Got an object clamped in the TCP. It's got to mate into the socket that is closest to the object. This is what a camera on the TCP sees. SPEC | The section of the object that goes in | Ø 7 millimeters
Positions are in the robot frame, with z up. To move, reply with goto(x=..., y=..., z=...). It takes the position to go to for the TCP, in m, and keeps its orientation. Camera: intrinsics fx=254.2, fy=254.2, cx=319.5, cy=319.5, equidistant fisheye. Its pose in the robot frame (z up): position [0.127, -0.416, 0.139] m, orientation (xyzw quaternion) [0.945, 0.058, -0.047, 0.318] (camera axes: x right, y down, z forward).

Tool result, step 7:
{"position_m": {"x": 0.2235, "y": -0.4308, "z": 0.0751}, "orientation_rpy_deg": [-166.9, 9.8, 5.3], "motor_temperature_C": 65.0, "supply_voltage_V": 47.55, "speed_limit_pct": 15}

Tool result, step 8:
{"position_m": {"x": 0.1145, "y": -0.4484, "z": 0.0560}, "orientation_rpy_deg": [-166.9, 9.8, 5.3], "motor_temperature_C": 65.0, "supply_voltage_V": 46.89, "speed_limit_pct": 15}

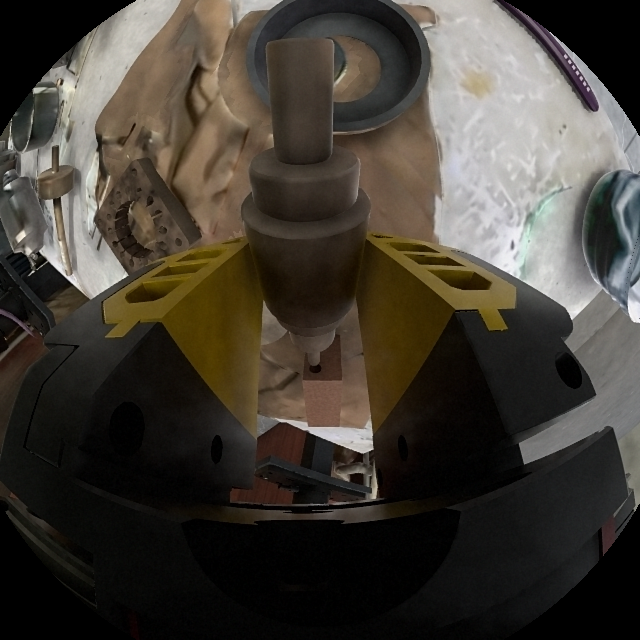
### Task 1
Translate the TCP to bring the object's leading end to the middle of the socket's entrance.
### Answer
goto(x=0.1158, y=-0.4535, z=0.0574)
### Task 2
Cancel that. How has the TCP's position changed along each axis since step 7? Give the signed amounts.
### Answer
{"x": -0.1090, "y": -0.0176, "z": -0.0191}
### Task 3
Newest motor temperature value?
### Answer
65.0 C
